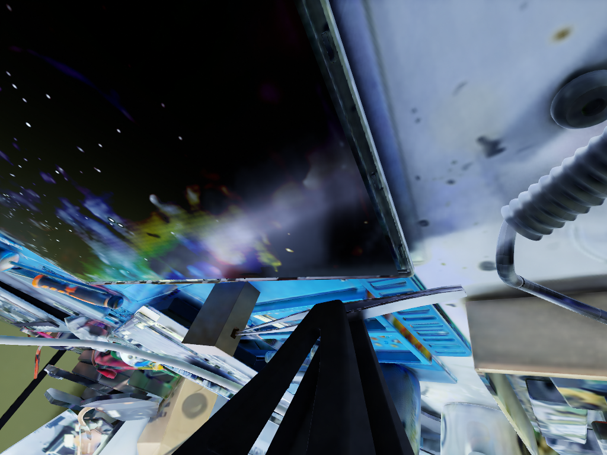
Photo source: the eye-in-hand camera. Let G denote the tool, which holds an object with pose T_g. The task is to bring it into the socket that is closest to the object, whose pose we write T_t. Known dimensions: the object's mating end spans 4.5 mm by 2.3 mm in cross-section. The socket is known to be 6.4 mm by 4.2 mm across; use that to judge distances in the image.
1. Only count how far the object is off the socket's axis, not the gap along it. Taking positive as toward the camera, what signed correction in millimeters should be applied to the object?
-2.2 mm

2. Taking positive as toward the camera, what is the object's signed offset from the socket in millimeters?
+2.2 mm

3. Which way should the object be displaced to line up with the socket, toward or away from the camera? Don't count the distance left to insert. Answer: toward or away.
away

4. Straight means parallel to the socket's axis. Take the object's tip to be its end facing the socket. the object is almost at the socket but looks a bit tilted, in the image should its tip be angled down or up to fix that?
its tip should be angled up.

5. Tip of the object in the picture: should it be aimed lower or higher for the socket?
higher

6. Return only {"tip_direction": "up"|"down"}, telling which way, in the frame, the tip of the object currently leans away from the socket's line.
{"tip_direction": "down"}
